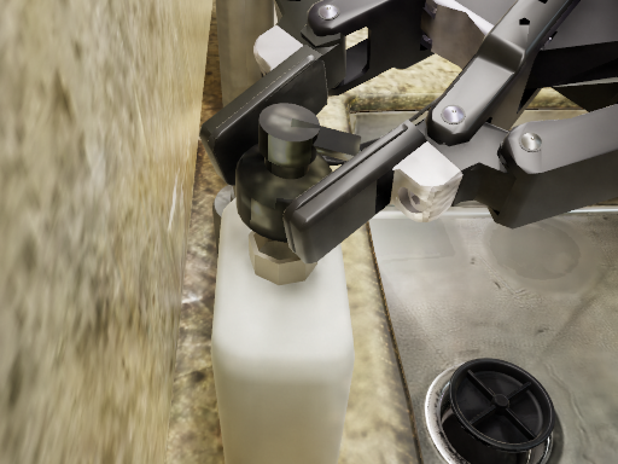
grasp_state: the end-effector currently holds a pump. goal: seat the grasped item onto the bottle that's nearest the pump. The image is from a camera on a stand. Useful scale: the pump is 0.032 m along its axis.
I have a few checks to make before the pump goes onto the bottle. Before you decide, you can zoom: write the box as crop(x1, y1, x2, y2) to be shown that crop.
crop(120, 50, 410, 340)
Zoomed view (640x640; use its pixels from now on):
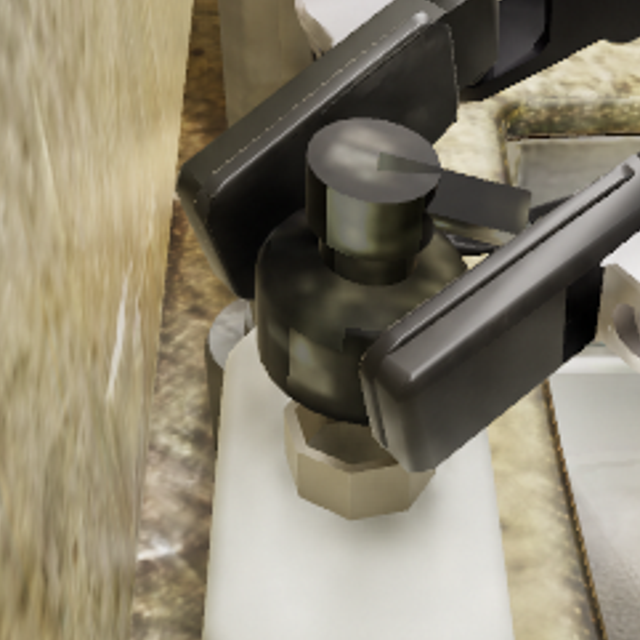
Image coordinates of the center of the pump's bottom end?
(360,352)
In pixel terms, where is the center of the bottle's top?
(360,416)
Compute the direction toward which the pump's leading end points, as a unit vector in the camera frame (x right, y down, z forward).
[-0.08, 0.63, 0.78]
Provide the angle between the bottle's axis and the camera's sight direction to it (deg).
45.1 deg
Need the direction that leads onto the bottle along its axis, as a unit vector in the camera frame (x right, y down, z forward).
[-0.03, 0.72, 0.70]
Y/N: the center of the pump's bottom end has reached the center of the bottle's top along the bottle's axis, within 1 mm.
No
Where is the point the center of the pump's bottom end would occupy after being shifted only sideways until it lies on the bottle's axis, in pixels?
(360,354)
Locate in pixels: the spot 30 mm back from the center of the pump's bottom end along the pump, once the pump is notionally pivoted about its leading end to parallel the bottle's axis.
(360,141)
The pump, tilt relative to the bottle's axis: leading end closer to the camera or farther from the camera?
Farther
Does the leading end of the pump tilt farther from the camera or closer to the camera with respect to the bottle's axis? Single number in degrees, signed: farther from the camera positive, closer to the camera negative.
6.8
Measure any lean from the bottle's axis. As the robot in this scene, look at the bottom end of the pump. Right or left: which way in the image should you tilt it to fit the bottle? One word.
right
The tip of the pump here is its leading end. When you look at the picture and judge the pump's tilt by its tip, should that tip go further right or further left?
The tip should go further right.
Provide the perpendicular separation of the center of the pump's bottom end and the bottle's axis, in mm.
0.5 mm
